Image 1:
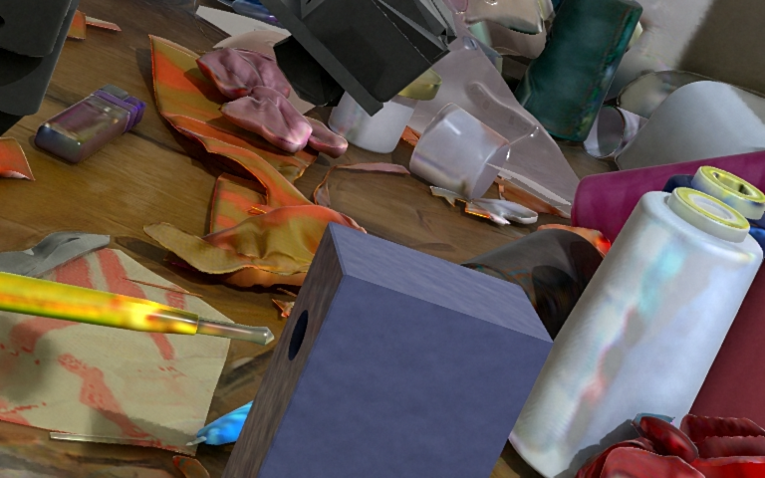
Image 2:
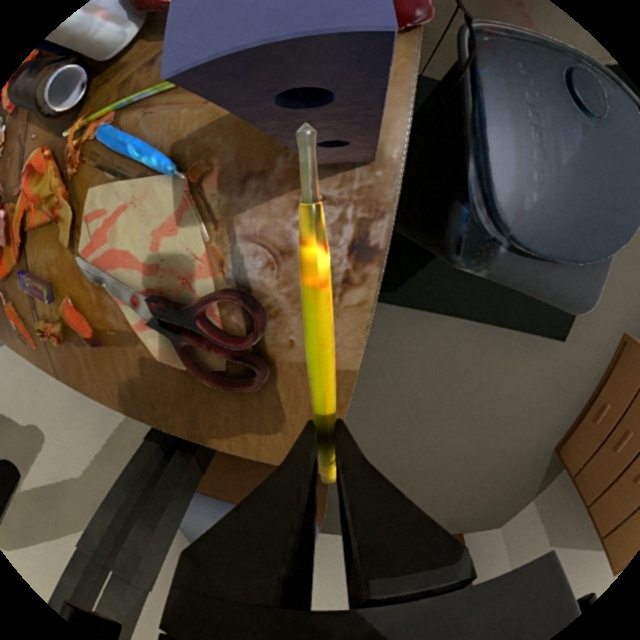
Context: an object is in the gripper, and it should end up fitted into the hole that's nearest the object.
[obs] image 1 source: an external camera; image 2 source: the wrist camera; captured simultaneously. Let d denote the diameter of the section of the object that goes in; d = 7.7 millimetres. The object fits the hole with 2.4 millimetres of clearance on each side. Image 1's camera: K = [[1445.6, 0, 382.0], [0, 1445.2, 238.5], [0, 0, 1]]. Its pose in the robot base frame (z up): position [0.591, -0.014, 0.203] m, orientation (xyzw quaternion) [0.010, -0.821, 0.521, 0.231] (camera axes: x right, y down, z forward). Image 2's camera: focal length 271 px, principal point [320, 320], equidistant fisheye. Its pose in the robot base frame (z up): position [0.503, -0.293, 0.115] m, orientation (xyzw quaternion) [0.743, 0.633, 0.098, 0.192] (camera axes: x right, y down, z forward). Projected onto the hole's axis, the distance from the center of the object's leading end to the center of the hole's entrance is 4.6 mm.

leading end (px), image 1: [275, 338]
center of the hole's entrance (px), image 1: [298, 335]
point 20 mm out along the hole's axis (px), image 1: [216, 309]
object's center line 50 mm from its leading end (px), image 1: [58, 301]
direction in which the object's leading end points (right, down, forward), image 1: [0.97, 0.18, 0.18]
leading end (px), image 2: [305, 122]
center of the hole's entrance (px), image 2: [304, 98]
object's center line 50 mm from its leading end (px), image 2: [318, 321]
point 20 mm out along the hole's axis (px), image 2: [309, 189]
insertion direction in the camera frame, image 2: [-0.05, -0.91, -0.41]
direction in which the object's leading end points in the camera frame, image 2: [-0.05, -0.84, -0.55]
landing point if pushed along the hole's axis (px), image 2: [304, 103]
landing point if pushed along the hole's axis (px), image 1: [293, 344]

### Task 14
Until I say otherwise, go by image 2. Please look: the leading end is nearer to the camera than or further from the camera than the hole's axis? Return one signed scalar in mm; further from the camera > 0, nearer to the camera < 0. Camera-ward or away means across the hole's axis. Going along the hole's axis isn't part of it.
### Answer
2.8

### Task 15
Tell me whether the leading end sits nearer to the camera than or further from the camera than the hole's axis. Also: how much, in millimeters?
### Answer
further, 2.8 mm

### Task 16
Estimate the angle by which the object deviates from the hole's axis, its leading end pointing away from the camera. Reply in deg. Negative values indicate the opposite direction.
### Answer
-9

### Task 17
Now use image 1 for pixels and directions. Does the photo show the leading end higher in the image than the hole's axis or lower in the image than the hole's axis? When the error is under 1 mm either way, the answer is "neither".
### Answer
lower

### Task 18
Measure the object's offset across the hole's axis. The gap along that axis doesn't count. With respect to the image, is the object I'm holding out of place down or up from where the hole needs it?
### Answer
down
